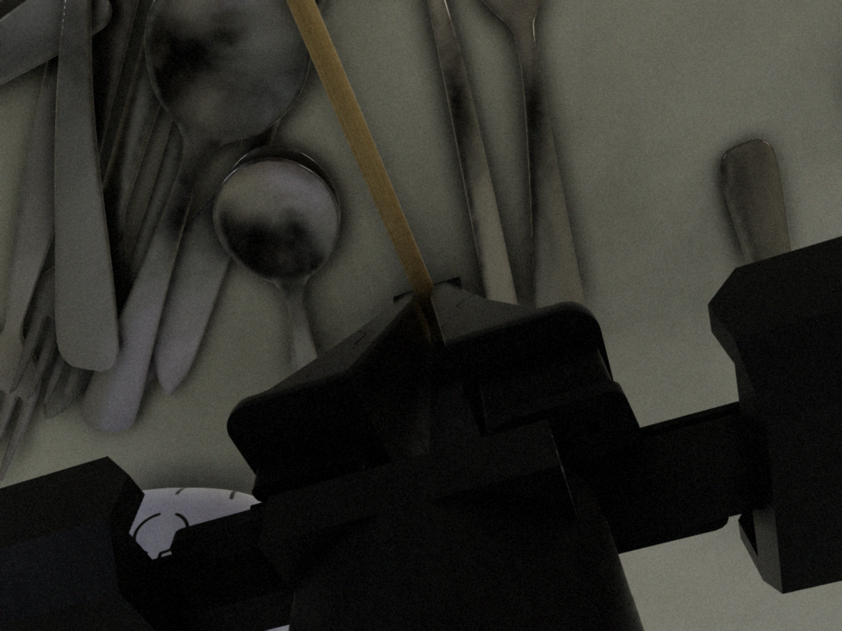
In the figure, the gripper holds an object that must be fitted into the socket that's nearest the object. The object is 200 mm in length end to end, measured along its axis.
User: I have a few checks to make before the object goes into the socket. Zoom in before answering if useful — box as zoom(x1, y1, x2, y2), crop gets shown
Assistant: zoom(390, 270, 490, 370)
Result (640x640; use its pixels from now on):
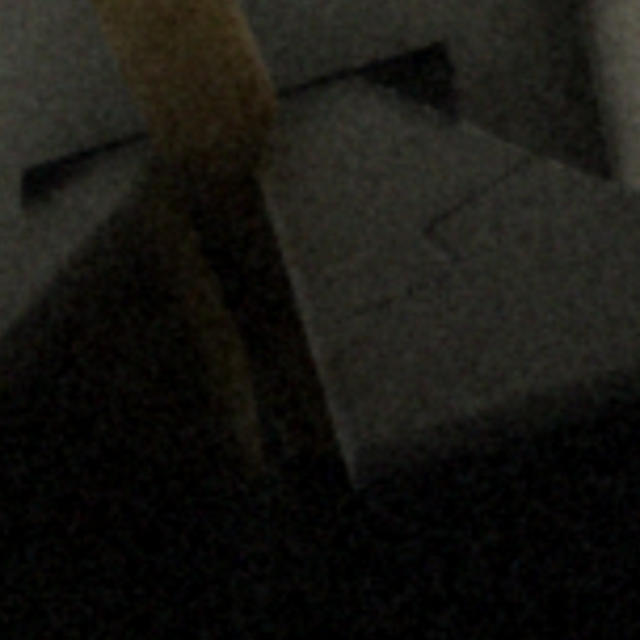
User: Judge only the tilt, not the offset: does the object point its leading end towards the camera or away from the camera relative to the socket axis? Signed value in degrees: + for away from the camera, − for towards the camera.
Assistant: 6
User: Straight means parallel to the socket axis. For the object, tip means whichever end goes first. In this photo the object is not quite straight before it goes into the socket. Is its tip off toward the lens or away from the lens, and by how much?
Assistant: Away from the lens, 6°
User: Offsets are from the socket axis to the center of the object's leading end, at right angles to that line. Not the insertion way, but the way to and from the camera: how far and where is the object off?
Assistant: 1.7 mm too far from the camera
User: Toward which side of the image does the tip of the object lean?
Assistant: Right
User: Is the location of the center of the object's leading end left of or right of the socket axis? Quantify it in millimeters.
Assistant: 0.0 mm
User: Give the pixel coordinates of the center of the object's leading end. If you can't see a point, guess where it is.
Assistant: [342, 417]
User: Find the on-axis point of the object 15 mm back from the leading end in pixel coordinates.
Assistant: [243, 186]
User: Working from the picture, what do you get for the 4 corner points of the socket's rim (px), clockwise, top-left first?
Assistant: [271, 421], [426, 376], [438, 468], [278, 514]
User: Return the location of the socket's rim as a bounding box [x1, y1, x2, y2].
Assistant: [271, 376, 438, 514]
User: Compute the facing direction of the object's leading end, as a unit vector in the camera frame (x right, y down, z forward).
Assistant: [0.32, 0.73, 0.60]
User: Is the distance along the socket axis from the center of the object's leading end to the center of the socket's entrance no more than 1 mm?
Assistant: yes
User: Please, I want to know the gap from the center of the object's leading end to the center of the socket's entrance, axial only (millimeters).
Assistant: 0.6
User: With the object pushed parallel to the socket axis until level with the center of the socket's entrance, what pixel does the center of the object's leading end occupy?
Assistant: [345, 426]
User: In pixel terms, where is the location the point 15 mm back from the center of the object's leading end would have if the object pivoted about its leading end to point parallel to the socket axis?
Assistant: [246, 165]
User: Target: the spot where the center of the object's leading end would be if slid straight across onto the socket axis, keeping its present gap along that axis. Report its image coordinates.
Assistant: [350, 435]
